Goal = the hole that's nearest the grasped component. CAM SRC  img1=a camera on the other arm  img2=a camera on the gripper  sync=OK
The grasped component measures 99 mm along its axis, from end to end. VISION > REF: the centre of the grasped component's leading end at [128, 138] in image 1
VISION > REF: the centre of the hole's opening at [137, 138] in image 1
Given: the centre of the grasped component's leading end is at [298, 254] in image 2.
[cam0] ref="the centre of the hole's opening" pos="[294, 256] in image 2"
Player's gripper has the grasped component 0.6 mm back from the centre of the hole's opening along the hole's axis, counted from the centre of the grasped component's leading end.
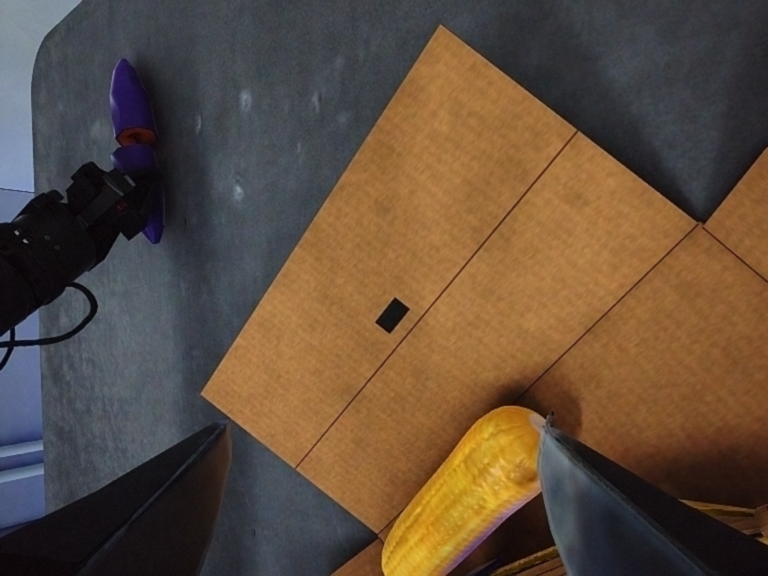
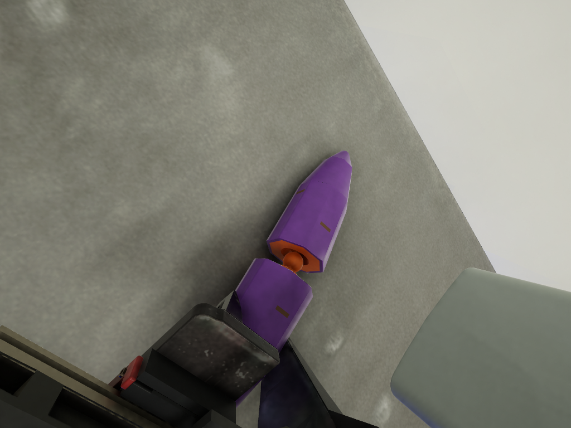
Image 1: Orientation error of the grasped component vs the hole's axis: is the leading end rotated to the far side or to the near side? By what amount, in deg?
near side, 5 degrees
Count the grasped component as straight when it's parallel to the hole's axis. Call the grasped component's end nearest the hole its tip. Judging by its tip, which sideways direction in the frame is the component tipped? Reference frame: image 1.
Left
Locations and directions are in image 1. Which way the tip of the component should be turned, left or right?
It should be turned to the right.
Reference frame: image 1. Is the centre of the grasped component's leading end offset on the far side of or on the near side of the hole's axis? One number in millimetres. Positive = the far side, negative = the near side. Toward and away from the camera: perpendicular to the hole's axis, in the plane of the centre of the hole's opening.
-1.2
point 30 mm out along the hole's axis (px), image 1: [142, 167]
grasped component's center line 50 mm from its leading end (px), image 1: [142, 190]
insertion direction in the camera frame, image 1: [-0.28, -0.92, 0.27]
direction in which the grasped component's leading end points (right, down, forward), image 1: [-0.31, -0.94, 0.17]
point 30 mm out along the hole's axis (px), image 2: [271, 304]
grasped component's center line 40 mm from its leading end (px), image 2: [258, 319]
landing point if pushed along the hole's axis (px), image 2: [298, 253]
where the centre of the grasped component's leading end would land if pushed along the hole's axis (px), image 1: [128, 137]
